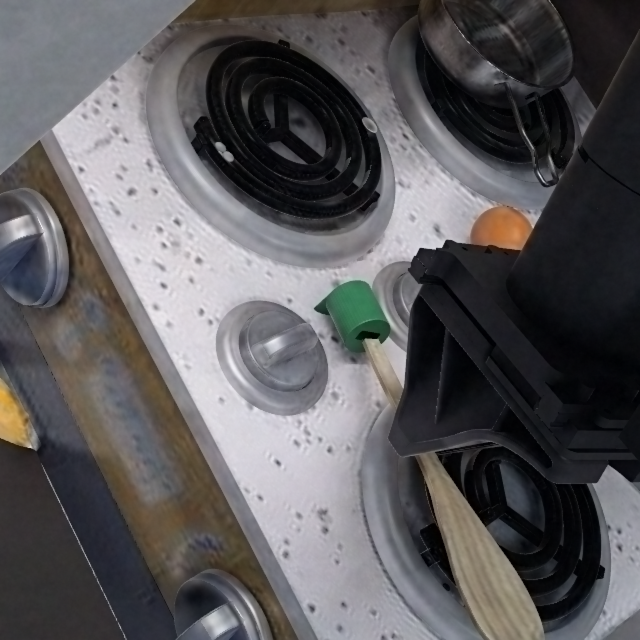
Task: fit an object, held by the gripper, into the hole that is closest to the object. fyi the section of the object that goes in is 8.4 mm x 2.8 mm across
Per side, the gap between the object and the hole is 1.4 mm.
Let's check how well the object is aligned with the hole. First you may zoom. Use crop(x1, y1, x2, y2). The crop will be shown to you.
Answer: crop(300, 320, 400, 420)
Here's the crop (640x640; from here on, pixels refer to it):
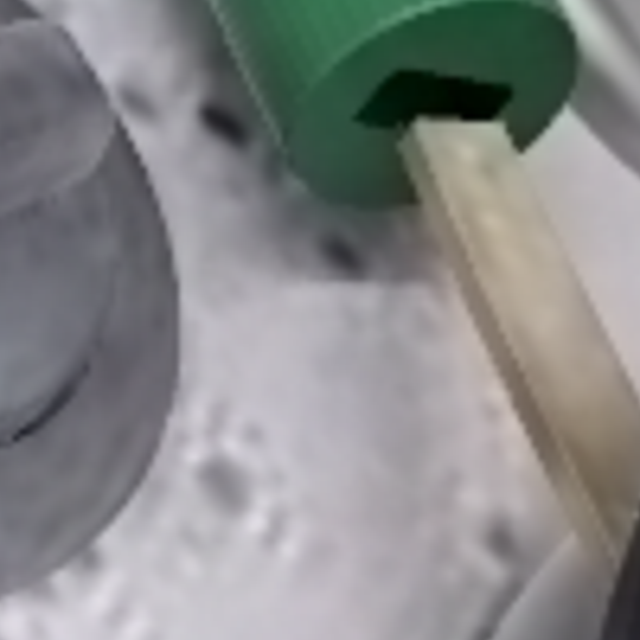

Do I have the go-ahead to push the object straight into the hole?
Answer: No. Twist the object 8° clockwise, as seen from its rear end. Then slide it straight in.
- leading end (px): (451, 134)
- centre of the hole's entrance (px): (435, 105)
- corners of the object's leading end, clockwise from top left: (414, 118), (506, 122), (488, 149), (396, 145)
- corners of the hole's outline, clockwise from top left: (395, 66), (519, 87), (474, 143), (349, 122)
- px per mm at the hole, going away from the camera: 8.4
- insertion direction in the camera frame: [-0.34, -0.73, 0.60]
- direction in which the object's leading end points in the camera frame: [-0.33, -0.73, 0.60]
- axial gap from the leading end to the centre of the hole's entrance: 3 mm
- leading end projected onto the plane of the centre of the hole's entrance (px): (436, 102)
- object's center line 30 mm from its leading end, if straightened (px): (617, 469)
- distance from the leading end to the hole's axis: 0 mm
